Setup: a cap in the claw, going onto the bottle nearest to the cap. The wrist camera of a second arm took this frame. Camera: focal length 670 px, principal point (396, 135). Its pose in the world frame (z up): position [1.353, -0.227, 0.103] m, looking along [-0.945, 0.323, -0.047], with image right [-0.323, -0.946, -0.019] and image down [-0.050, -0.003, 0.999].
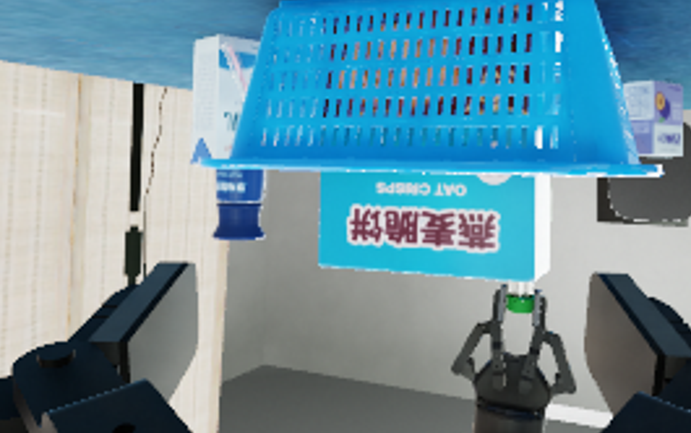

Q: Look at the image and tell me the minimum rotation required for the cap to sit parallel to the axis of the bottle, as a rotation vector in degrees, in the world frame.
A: [4, 5, 0]
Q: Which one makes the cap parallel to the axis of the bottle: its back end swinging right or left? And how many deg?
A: right, 4°
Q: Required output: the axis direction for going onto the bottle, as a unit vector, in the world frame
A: [0.00, 0.00, -1.00]
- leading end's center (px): (520, 295)
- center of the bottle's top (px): (520, 293)
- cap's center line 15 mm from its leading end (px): (519, 308)
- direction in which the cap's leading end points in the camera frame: [0.06, -1.00, -0.05]
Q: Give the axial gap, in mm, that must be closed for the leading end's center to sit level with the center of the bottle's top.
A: Can't tell exactly from this far: about 0 to 68 mm. A closer look would help.
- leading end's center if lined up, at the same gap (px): (520, 295)
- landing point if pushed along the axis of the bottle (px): (520, 293)
